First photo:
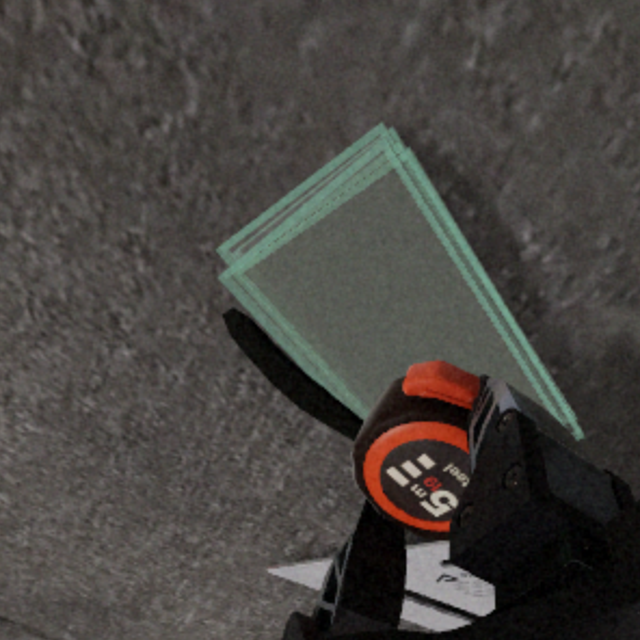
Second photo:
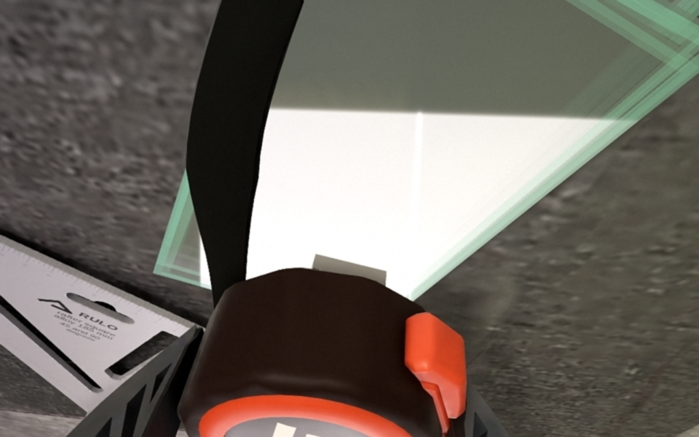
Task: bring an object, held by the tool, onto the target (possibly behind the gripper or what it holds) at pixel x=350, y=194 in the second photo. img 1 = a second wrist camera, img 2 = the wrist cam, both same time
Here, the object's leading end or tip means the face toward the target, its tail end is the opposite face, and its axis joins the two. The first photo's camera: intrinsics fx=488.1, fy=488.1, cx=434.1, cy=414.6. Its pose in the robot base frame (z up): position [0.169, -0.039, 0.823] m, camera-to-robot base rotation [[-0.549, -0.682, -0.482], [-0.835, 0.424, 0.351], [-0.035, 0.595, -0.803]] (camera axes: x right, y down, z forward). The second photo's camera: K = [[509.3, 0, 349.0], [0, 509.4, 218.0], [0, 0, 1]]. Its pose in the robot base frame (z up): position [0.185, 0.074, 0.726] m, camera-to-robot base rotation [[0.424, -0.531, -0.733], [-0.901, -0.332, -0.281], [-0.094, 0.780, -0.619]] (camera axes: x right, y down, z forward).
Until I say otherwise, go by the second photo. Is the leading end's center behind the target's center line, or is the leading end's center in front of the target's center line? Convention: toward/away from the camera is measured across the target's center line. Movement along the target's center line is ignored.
in front
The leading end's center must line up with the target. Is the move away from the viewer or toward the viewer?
away
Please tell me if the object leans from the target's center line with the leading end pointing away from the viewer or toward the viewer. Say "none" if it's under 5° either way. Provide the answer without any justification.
away
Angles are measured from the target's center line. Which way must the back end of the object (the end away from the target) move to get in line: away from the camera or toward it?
Away from the camera
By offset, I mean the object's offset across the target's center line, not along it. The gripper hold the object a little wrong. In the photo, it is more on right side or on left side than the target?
Left side
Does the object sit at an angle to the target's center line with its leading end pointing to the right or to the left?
right
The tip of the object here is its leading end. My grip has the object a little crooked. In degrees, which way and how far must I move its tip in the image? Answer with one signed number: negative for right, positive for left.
2°
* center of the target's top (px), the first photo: [409, 362]
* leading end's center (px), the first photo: [373, 402]
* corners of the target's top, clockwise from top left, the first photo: [211, 272], [385, 137], [572, 436], [424, 500]
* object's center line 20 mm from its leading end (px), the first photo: [360, 429]
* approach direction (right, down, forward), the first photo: [0.03, -0.60, 0.80]
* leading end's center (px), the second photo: [288, 238]
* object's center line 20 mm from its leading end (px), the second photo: [270, 307]
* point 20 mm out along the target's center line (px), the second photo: [343, 253]
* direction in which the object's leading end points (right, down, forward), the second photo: [0.10, -0.70, 0.71]
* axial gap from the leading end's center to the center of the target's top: 22.7 mm
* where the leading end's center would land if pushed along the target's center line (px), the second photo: [303, 169]
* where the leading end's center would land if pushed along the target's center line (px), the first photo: [379, 374]
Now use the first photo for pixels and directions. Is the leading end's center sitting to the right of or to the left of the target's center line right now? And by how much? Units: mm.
12.2 mm left
